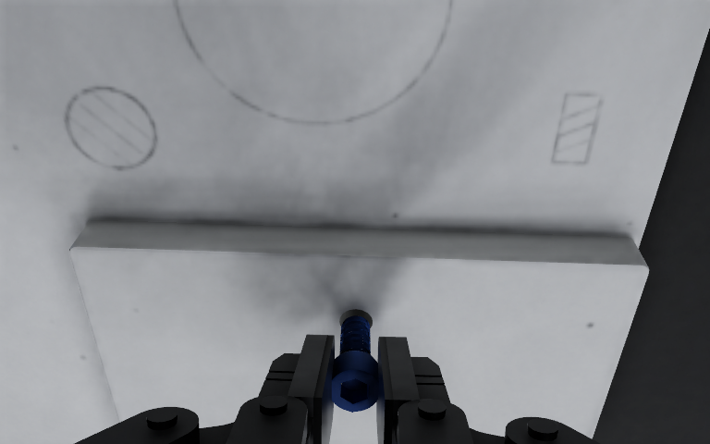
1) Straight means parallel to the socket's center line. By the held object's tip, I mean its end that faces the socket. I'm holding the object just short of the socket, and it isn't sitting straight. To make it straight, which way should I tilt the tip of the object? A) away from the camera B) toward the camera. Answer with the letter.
B
